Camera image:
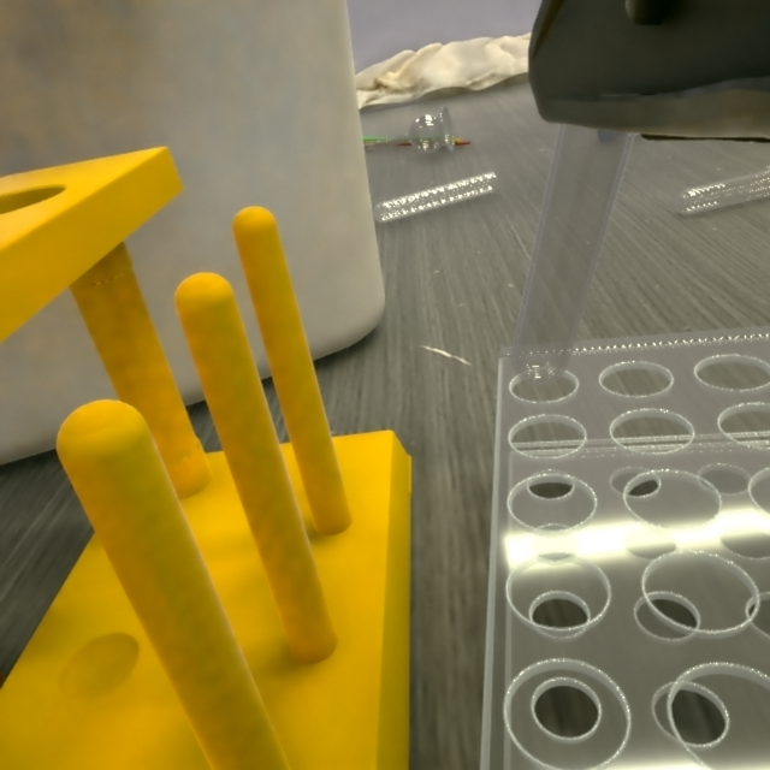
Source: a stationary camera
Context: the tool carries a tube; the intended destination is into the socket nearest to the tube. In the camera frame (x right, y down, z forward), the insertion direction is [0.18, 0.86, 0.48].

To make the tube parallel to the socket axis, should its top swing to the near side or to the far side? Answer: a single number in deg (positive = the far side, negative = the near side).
9
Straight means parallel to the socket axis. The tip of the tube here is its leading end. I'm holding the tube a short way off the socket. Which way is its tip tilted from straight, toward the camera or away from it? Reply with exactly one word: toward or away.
away
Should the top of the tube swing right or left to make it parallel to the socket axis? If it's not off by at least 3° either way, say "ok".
Left
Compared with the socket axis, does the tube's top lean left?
No
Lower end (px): (534, 379)
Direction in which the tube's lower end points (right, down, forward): [-0.05, 0.76, 0.64]
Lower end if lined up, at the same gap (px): (542, 372)
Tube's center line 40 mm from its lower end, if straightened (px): (518, 187)
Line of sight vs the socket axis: 59°
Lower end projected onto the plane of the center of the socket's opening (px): (534, 390)
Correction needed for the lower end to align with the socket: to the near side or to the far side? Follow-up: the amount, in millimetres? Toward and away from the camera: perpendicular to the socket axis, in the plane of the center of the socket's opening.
Far side, 2.5 mm
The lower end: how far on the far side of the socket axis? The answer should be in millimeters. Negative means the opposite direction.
-2.5
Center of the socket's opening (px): (543, 384)
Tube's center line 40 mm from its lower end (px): (579, 198)
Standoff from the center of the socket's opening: 2.8 mm
